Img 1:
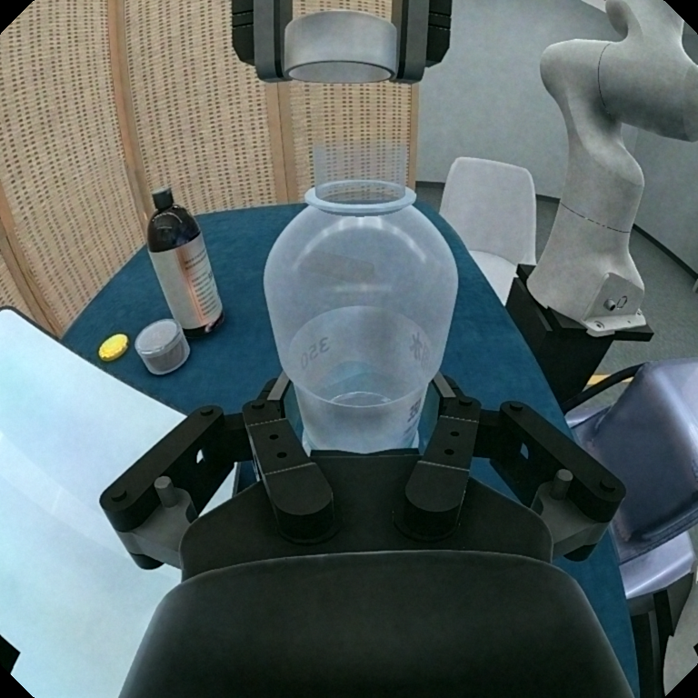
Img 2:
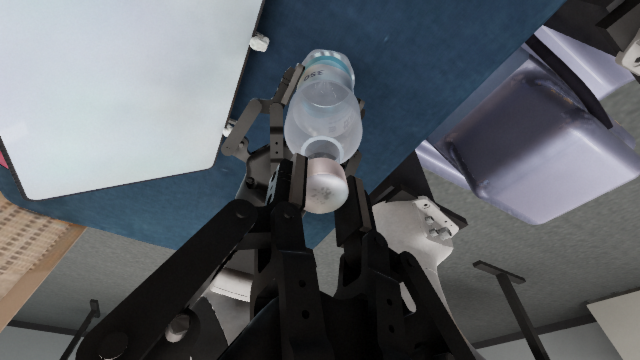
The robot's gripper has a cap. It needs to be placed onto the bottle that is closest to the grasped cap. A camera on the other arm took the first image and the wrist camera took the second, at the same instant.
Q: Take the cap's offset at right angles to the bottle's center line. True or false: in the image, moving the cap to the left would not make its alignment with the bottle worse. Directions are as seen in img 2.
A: False
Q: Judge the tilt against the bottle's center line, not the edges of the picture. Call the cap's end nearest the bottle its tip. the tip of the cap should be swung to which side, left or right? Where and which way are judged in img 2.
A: right
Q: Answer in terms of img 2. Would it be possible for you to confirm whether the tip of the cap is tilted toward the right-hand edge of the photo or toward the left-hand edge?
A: It is tilted toward the left-hand edge.
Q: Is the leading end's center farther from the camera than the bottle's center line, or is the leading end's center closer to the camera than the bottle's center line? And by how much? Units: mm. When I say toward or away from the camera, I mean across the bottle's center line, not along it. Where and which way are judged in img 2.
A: 8.9 mm closer
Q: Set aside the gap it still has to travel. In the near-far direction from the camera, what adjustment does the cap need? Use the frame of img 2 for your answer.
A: Move it farther from the camera.
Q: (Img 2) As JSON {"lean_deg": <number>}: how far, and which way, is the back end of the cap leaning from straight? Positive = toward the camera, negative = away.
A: {"lean_deg": 5.6}
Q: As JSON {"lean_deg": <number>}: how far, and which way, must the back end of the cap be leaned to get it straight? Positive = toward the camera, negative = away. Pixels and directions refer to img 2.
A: {"lean_deg": -5.6}
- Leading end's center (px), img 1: (339, 74)
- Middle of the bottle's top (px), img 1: (360, 191)
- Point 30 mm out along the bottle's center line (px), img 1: (358, 86)
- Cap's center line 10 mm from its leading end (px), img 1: (340, 42)
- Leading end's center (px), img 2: (319, 178)
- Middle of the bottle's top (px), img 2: (322, 154)
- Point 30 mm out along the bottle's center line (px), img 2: (320, 184)
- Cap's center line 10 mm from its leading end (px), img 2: (321, 189)
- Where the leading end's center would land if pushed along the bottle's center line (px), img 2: (321, 144)
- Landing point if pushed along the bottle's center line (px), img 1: (343, 185)
